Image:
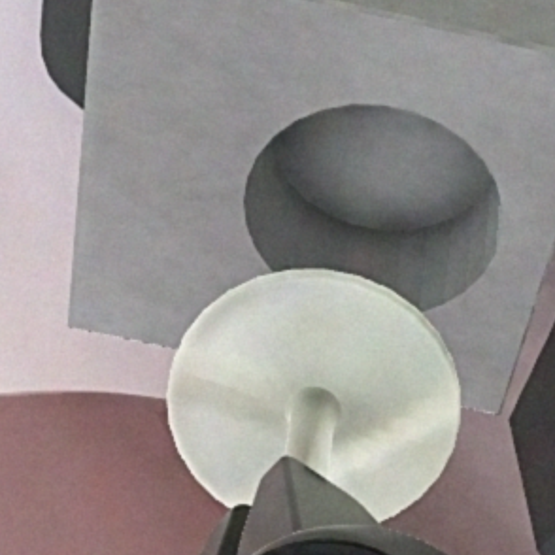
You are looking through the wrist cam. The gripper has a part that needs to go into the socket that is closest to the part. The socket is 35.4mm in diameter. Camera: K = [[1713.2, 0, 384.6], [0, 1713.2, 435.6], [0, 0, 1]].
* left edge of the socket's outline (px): [243, 193]
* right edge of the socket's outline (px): [500, 239]
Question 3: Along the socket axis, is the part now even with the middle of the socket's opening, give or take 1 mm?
no
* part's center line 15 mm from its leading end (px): [306, 463]
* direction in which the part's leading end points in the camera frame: [0.03, -0.48, 0.88]
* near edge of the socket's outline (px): [392, 106]
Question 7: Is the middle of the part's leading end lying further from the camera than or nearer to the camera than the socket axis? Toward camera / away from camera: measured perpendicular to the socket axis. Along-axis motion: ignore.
nearer
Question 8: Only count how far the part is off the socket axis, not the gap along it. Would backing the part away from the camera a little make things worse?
No
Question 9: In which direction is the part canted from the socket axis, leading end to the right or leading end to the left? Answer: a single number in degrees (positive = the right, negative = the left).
-1
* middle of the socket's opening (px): [372, 216]
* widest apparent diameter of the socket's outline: 260 px
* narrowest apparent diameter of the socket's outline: 210 px
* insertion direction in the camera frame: [0.09, -0.68, 0.72]
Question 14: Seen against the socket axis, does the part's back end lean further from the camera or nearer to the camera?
nearer
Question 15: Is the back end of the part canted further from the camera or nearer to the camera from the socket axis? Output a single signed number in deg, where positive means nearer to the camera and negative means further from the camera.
15
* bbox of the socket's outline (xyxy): [243, 104, 502, 316]
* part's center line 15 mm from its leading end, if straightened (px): [298, 490]
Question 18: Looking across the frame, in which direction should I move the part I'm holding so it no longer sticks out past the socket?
To the right.
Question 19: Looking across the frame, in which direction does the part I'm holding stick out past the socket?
To the left.
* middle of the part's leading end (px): [314, 402]
